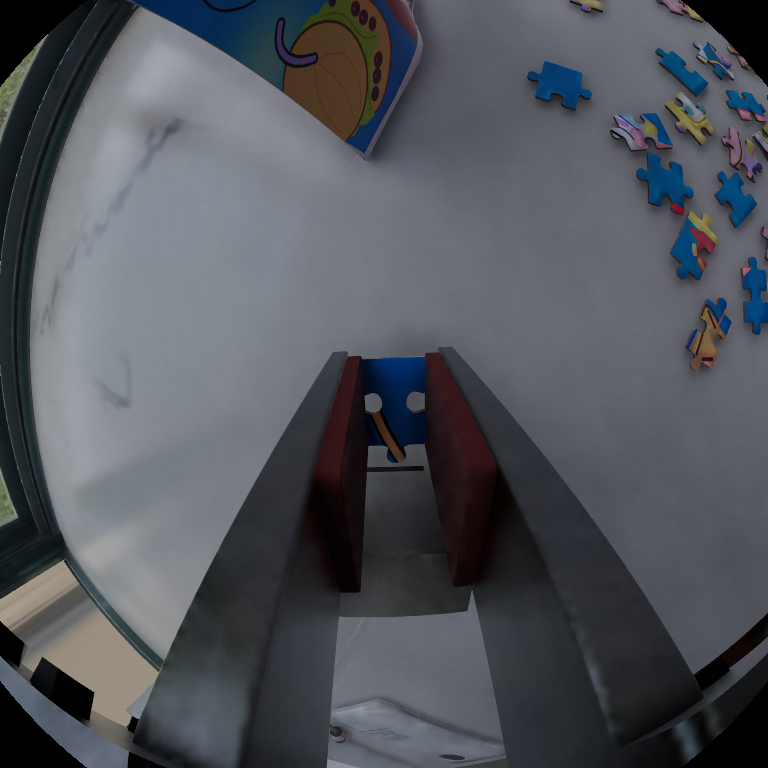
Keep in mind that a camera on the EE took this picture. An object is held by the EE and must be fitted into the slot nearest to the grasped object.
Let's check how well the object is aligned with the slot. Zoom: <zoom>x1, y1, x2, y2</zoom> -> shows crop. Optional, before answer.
<zoom>280, 310, 520, 550</zoom>
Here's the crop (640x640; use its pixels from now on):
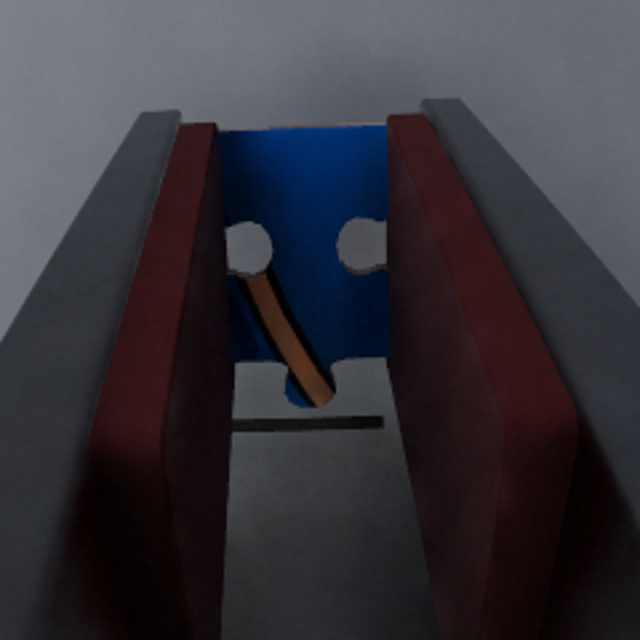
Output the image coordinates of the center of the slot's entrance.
(306,424)
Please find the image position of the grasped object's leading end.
(310,404)
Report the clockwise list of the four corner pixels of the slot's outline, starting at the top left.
(228,419), (383,415), (387,427), (227,432)
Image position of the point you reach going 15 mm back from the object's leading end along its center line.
(304,242)
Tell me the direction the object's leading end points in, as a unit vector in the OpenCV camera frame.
[0.05, 0.97, 0.22]
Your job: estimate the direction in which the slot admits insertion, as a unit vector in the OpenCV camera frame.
[0.02, 0.98, 0.22]
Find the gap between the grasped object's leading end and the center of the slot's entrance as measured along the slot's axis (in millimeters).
7.5
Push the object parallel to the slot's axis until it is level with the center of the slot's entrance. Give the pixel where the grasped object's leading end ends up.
(311,476)
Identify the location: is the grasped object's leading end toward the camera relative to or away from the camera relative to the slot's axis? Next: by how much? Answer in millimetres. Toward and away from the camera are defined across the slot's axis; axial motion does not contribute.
10.7 mm toward
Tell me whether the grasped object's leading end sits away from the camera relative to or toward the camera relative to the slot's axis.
toward
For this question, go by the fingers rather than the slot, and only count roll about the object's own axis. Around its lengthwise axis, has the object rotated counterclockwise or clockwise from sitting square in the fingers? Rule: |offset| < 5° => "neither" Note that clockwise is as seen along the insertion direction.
neither
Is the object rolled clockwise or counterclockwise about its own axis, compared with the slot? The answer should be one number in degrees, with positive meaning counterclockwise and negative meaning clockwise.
-3
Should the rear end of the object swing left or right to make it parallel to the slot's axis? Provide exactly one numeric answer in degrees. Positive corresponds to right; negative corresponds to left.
+2
